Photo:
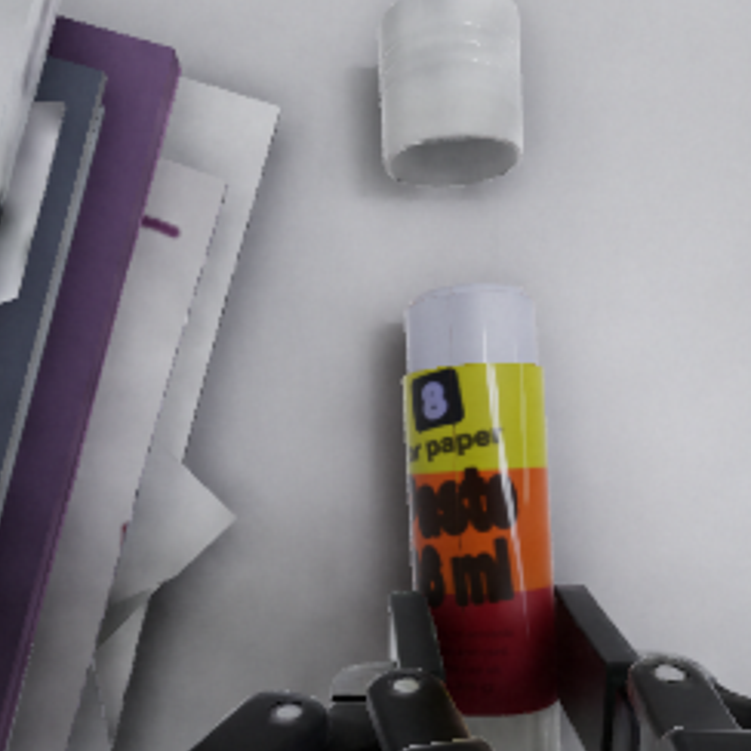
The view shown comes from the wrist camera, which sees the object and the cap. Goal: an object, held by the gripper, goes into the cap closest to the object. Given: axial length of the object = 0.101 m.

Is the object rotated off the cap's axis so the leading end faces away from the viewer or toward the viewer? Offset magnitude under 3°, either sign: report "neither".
neither

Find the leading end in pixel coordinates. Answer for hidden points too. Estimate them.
[468, 296]

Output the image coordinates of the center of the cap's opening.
[452, 163]

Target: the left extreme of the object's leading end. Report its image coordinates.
[410, 301]

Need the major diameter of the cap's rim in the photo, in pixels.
130 px

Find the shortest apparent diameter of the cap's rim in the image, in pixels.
49 px

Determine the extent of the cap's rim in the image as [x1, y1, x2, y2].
[388, 136, 518, 186]

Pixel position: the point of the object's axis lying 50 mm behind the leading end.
[480, 536]

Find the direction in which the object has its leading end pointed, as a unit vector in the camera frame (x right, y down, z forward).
[-0.05, -1.00, -0.02]

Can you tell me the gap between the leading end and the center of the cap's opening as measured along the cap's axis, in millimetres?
28.3 mm

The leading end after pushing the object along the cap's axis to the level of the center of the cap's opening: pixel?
[463, 158]
